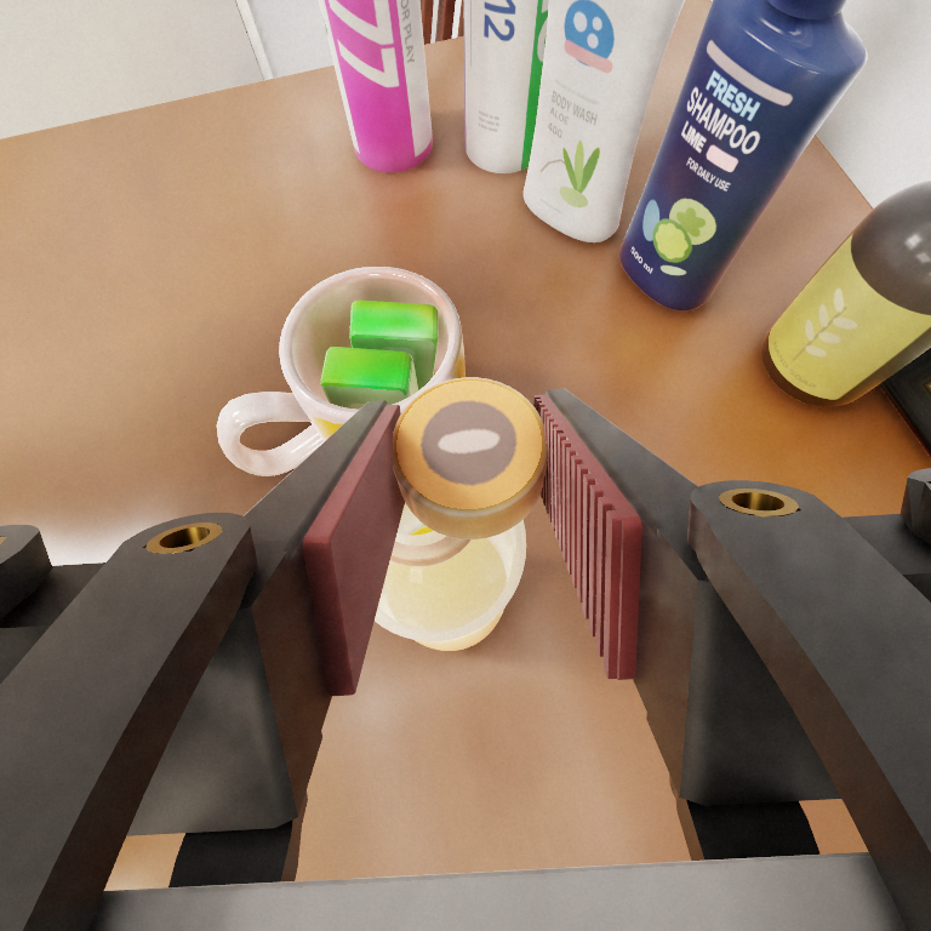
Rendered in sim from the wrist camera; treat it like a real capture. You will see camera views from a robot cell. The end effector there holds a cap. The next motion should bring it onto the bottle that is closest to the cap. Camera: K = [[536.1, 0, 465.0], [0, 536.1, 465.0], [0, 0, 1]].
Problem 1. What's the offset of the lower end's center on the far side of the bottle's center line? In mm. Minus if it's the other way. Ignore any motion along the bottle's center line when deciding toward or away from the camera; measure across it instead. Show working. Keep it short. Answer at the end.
Lower end at (471, 469), bottle at (418, 498)
Gap along the axis ≈ 25.8 mm
Pushed straight on, it lands at (471, 503)
Its miss has a component of 15.1 px nearer to the camera
Scale that way ≈ 3.56 px/mm
Offset = 15.1 / 3.56 = 4.2 mm
Final answer: -4.2
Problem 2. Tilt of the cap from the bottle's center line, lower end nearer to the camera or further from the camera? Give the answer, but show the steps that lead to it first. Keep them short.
Lower end at (471, 469)
10 mm back along its center line: (469, 449)
If it were straight, that would be at (470, 452)
The difference has a component of 3.6 px further from the camera
At about 4.5 px/mm, that's 3.6 / 4.5 = 0.8 mm
Its rear end leans asin(0.8 / 10) = 5° that way, so its lower end points nearer to the camera
Final answer: nearer
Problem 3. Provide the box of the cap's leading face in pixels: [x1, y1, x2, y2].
[399, 407, 544, 539]
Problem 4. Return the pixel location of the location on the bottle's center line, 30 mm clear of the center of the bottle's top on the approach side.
(404, 456)
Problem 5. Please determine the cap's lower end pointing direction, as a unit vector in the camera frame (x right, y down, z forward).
[0.04, 0.43, 0.90]
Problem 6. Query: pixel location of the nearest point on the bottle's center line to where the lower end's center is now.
(406, 463)
